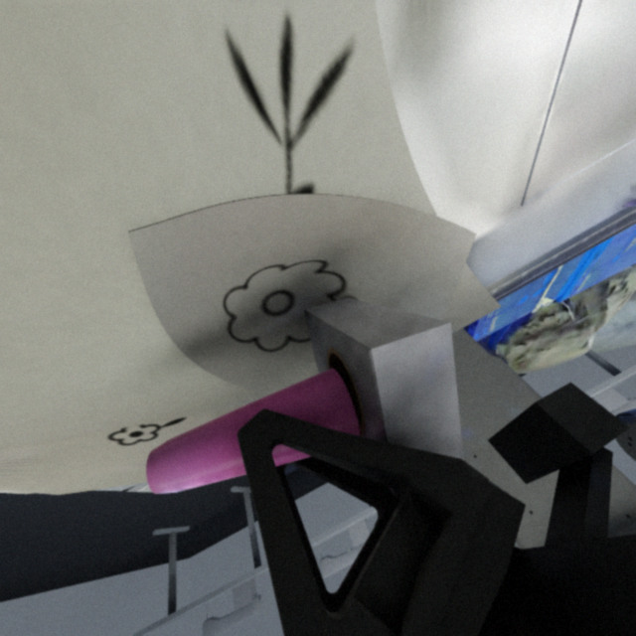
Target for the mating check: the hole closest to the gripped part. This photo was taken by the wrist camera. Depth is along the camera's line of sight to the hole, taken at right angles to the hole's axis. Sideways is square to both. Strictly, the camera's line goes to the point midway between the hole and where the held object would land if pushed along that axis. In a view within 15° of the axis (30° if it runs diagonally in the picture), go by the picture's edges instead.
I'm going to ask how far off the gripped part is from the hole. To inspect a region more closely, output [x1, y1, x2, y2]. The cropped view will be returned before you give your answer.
[70, 230, 400, 560]
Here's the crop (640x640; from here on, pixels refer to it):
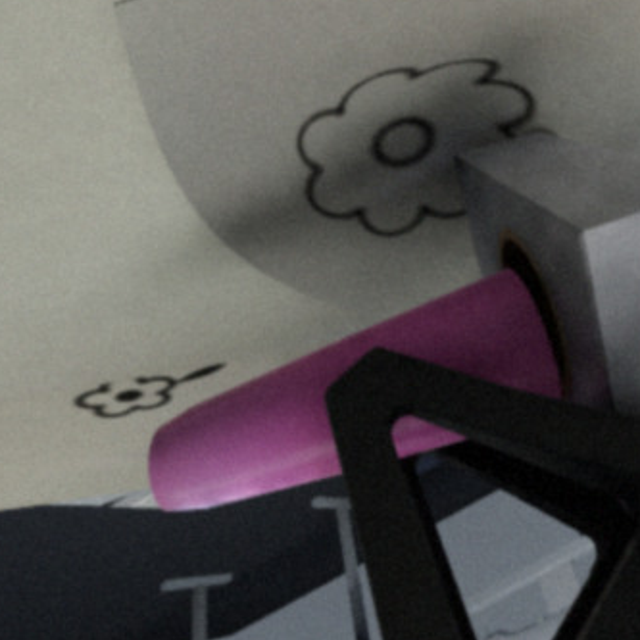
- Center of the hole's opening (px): [530, 309]
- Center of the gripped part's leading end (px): [528, 338]
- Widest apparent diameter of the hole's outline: 156 px
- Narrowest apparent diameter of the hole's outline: 37 px
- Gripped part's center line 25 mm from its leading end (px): [434, 371]
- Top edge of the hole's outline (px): [504, 240]
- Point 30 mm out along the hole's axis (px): [419, 350]
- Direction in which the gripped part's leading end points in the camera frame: [0.94, -0.25, 0.23]
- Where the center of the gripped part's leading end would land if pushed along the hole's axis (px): [539, 334]
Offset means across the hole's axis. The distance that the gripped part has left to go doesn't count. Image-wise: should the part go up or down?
Up
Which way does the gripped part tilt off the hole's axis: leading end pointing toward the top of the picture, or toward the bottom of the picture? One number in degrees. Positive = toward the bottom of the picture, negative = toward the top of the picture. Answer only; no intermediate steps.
+1
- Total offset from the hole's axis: 6.4 mm
